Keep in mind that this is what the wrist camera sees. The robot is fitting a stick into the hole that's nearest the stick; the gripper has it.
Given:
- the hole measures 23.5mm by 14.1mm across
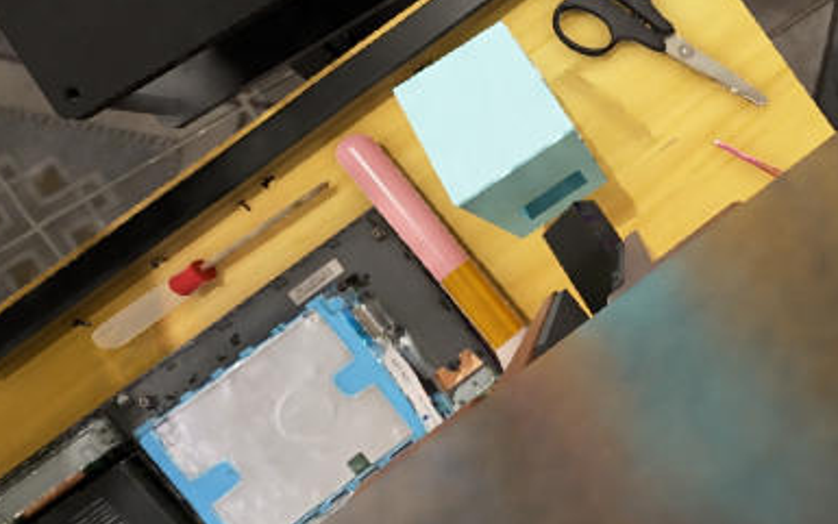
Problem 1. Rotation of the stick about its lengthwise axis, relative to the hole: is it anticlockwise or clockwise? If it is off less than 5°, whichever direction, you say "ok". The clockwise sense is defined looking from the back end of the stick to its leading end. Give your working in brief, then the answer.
Across its leading end, its midline runs from (550, 233) to (583, 198)
Matched to the hole, that would run from (542, 233) to (590, 199)
So it's rolled about 31° anticlockwise
Answer: Anticlockwise

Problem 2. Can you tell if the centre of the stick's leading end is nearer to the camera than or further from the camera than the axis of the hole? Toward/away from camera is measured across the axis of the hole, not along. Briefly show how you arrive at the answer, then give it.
Leading end at (566, 216), hole at (554, 195)
Gap along the axis ≈ 10.5 mm
Pushed straight in, it lands at (549, 190)
Its miss has a component of 7.2 px nearer to the camera
Scale that way ≈ 1.17 px/mm
Offset = 7.2 / 1.17 = 6.2 mm
Answer: Nearer

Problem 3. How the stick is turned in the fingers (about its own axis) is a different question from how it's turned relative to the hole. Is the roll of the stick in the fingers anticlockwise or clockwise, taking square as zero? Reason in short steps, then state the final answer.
Across its leading end, its midline runs from (550, 233) to (583, 198)
Square in the fingers, that would run from (543, 233) to (589, 199)
So it's rolled about 24° anticlockwise
Answer: Anticlockwise

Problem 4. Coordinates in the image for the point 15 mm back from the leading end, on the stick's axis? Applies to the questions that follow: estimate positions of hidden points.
(591, 255)

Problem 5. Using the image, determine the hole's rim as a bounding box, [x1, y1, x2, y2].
[516, 169, 588, 220]
